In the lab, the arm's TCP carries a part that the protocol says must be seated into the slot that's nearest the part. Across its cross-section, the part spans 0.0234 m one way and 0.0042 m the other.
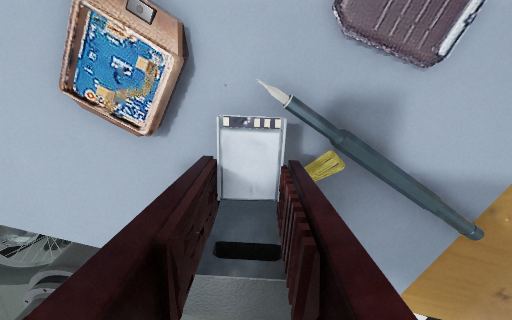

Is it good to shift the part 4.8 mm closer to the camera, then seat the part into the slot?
Not yet. Tilt the part's rear end 9 deg closer to the camera, pivoting on its leading end. Turn it 3 deg clockwise, as seen from its rear end. Then make that move, and slide it straight in.
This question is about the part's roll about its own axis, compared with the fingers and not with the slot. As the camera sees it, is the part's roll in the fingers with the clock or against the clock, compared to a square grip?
against the clock
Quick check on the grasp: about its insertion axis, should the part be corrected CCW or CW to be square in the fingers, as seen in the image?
CW
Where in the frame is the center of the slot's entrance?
[247, 250]
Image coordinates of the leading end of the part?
[249, 200]
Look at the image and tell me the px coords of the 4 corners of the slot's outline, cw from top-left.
[215, 240], [281, 244], [283, 261], [211, 257]
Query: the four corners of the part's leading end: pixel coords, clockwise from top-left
[218, 197], [279, 198], [280, 203], [217, 202]
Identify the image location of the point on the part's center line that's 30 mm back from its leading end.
[251, 119]
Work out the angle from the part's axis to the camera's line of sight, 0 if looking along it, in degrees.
63 deg
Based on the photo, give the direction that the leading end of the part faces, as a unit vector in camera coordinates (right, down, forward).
[-0.04, 0.96, 0.28]
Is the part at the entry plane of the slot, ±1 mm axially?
No
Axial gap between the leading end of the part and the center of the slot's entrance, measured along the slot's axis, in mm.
21.0 mm
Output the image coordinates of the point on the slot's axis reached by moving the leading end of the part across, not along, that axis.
[249, 208]
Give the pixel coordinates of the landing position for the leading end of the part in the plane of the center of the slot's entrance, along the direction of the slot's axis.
[247, 241]
